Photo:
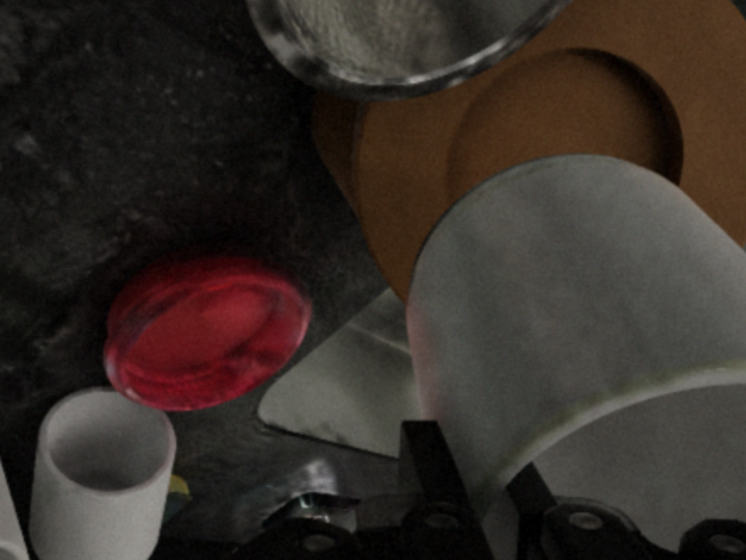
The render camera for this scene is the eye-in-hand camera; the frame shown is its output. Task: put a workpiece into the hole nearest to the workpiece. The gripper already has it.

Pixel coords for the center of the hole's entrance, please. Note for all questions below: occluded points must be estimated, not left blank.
(562, 171)

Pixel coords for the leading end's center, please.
(549, 283)

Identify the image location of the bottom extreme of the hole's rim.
(549, 283)

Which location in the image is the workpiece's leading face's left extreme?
(408, 285)

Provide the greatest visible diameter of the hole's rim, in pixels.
249 px

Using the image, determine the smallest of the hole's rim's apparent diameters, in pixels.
223 px

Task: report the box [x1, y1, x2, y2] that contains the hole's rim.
[444, 48, 683, 282]

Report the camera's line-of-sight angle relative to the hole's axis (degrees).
19 degrees

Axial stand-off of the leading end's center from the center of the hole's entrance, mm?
82.9 mm

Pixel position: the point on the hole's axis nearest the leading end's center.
(646, 238)

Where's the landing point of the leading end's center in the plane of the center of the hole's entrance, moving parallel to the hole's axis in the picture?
(492, 206)

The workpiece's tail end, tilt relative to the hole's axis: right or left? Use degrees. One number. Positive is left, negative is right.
-2

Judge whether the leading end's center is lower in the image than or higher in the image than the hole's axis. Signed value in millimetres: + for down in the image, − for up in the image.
12.2

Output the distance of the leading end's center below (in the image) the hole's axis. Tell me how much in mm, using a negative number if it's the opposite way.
12.2

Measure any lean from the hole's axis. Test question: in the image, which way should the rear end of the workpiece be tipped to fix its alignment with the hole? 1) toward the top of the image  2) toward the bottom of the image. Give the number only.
1
